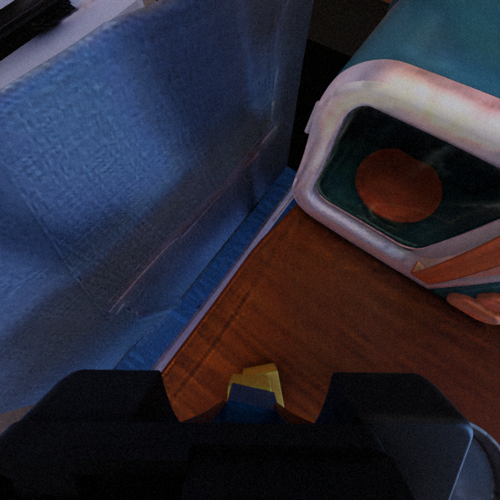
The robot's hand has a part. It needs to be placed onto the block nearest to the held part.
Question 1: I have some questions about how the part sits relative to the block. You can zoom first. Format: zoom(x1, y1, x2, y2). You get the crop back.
zoom(210, 360, 310, 460)
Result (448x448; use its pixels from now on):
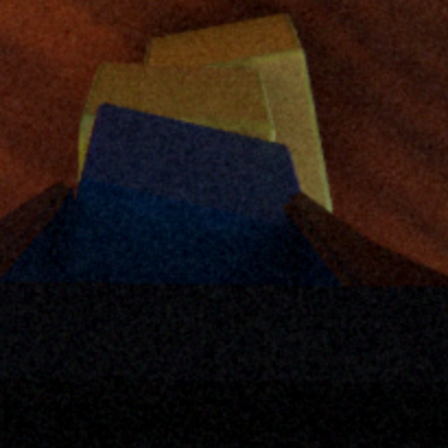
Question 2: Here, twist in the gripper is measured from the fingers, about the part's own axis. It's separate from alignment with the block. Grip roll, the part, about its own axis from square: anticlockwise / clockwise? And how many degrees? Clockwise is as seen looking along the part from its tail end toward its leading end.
11 degrees clockwise
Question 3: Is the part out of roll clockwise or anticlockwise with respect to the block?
clockwise
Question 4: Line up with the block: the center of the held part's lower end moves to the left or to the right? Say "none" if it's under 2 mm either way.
none
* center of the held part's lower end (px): (173, 235)
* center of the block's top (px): (176, 238)
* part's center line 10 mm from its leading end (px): (173, 269)
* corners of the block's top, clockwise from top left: (78, 116), (275, 118), (279, 369), (71, 366)
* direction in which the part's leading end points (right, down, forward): [0.00, 0.25, 0.97]
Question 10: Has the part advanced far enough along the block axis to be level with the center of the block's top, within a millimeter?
yes
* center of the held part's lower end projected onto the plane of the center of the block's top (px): (173, 233)
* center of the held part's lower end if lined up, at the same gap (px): (176, 240)
